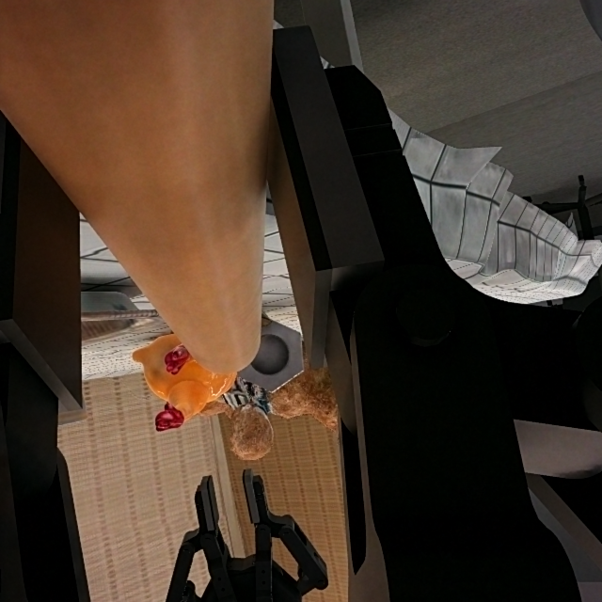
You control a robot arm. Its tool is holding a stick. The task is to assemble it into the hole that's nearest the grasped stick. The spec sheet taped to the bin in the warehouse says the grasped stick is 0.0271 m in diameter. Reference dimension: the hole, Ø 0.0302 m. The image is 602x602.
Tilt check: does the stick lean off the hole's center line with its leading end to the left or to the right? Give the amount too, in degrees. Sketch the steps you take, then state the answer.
Leading end at [224, 338]
50 mm back along its center line: [216, 313]
If it were straight, that would be at [201, 330]
The difference has a component of 14.4 px to the right
At about 3.3 px/mm, that's 14.4 / 3.3 = 4.4 mm
Its back end leans asin(4.4 / 50) = 5° that way, so its leading end points to the left
=> 5° left

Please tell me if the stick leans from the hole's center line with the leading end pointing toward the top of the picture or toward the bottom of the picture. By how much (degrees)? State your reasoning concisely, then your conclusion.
Leading end at [224, 338]
50 mm back along its center line: [216, 313]
If it were straight, that would be at [201, 330]
The difference has a component of 17.0 px toward the top of the picture
At about 3.3 px/mm, that's 17.0 / 3.3 = 5.2 mm
Its back end leans asin(5.2 / 50) = 6° that way, so its leading end points toward the bottom of the picture
=> 6° down

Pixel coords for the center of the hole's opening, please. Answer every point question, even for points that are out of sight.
[268, 354]

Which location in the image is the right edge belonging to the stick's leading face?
[260, 339]

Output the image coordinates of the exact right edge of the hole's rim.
[289, 354]

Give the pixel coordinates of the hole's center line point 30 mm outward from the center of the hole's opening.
[265, 353]

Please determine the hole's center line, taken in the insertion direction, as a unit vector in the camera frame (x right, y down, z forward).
[0.02, 0.11, 0.99]

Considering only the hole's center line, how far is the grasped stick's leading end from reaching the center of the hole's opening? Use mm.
Unclear when looking along the axis: roughly 216 to 266 mm. A look from the side would help.

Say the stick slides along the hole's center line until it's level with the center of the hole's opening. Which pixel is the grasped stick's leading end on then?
[269, 354]
